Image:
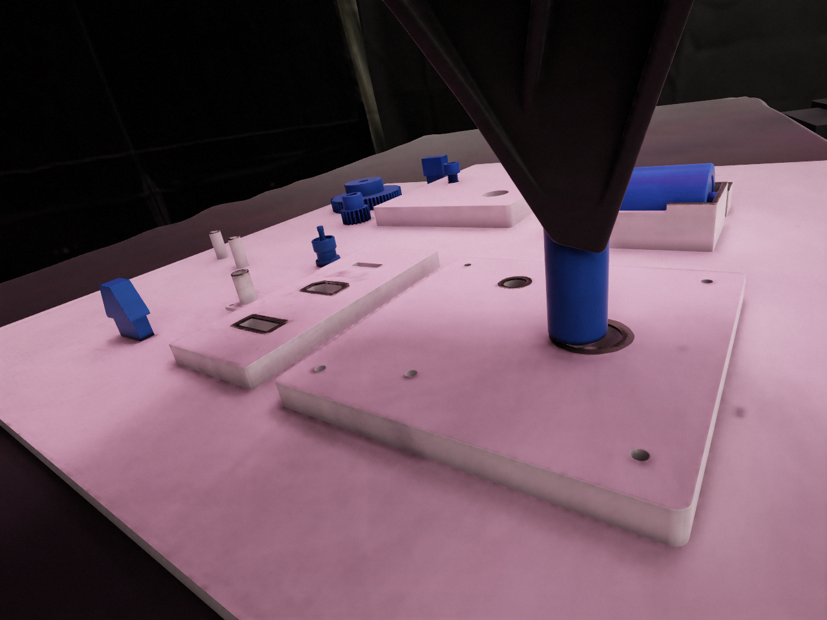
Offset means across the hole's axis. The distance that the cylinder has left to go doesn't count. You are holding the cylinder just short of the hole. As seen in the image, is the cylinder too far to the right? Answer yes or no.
No
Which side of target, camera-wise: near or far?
Near.
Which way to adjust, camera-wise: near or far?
Far.
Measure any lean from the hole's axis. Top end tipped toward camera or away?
toward
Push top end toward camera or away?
away
